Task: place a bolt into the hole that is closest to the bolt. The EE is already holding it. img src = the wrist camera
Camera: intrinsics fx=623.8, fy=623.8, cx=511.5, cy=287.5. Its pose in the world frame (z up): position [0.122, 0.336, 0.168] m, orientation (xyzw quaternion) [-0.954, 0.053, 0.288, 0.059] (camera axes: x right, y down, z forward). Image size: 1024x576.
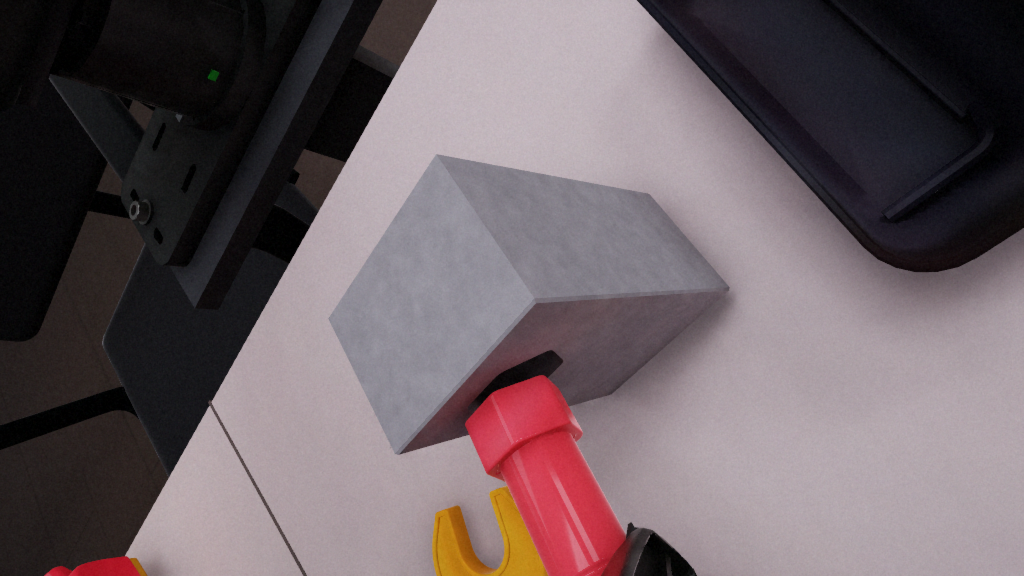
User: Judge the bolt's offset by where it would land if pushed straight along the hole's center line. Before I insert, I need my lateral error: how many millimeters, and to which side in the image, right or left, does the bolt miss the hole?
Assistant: 3.0 mm, left
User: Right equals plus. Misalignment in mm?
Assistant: -3.0 mm
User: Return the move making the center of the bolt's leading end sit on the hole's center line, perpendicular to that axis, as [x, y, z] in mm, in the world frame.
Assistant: [2.2, 1.4, -1.6]
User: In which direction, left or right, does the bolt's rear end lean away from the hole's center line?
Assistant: Left
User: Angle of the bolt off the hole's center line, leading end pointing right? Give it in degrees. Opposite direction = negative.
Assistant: 4
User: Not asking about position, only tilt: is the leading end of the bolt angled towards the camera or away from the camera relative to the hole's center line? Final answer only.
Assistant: Away
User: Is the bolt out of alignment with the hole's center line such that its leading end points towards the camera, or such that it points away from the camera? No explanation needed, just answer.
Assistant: Away
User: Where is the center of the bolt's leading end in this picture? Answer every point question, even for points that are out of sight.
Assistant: (512, 405)
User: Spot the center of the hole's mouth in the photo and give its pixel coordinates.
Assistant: (517, 384)
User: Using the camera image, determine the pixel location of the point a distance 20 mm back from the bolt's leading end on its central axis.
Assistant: (558, 497)
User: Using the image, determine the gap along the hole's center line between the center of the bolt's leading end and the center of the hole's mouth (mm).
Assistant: 3.4
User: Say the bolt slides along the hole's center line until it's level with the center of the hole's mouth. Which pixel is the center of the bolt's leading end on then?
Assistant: (504, 391)
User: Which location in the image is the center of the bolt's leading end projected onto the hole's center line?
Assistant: (525, 397)
